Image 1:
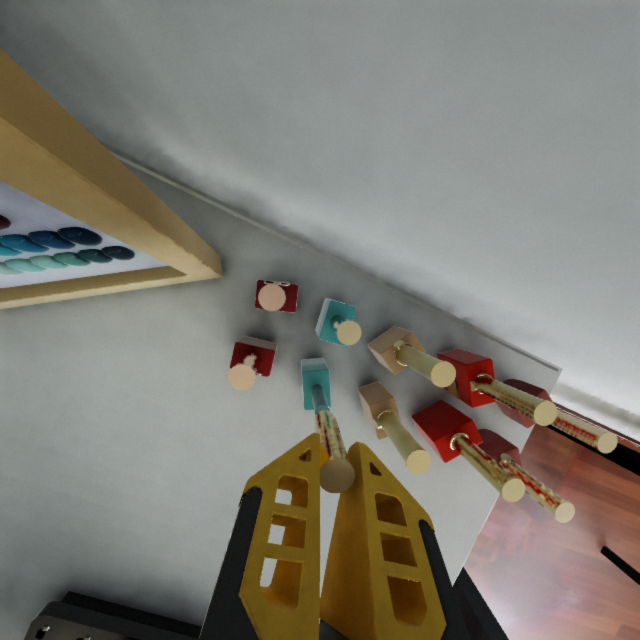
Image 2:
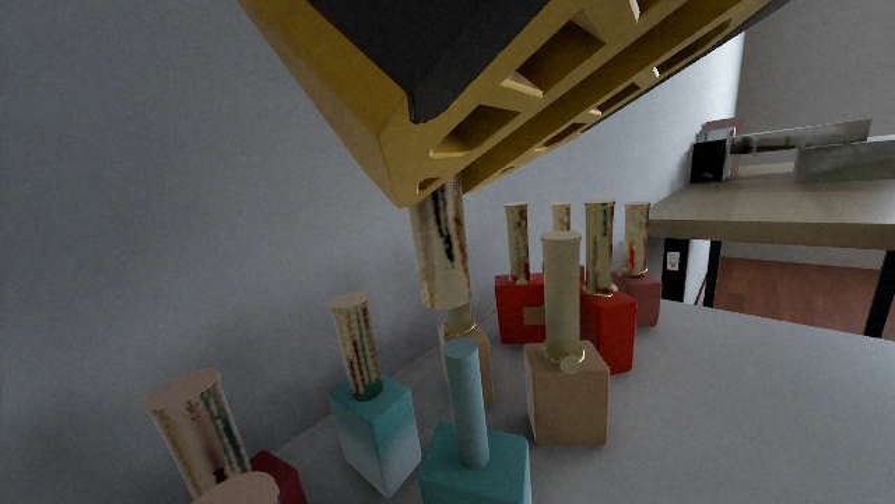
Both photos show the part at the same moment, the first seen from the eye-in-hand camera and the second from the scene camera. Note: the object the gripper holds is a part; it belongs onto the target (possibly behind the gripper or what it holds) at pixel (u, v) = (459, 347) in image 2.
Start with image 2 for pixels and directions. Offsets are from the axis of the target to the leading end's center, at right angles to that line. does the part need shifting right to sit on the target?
yes

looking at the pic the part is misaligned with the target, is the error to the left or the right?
to the left

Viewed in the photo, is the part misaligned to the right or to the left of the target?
Left
